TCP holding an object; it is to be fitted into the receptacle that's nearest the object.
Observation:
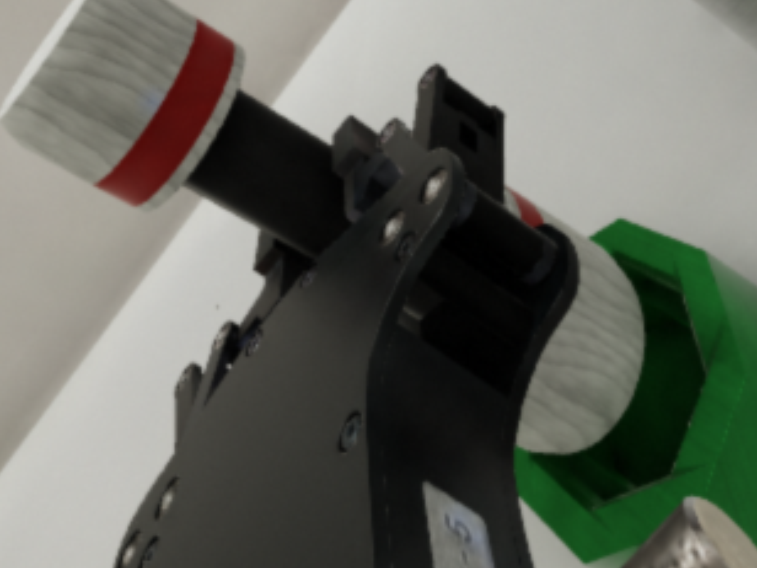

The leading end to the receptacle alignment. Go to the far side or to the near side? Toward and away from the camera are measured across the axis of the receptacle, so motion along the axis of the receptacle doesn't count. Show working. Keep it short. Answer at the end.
Leading end at [568, 346], receptacle at [603, 368]
Gap along the axis ≈ 9.6 mm
Pushed straight in, it lands at [594, 362]
Its miss has a component of 10.8 px to the far side
Scale that way ≈ 3.01 px/mm
Offset = 10.8 / 3.01 = 3.6 mm
So: near side
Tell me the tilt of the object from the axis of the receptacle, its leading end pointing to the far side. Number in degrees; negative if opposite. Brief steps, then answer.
Leading end at [568, 346]
50 mm back along its center line: [425, 262]
If it were straight, that would be at [424, 260]
The difference has a component of 1.9 px to the near side
At about 2.26 px/mm, that's 1.9 / 2.26 = 0.8 mm
Its back end leans asin(0.8 / 50) = 1° that way, so its leading end points to the far side
So: +1
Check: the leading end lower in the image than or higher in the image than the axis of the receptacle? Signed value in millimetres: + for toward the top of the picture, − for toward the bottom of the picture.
+0.2
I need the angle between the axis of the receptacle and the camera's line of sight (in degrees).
46°
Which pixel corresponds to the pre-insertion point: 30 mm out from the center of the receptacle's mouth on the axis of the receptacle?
[520, 318]
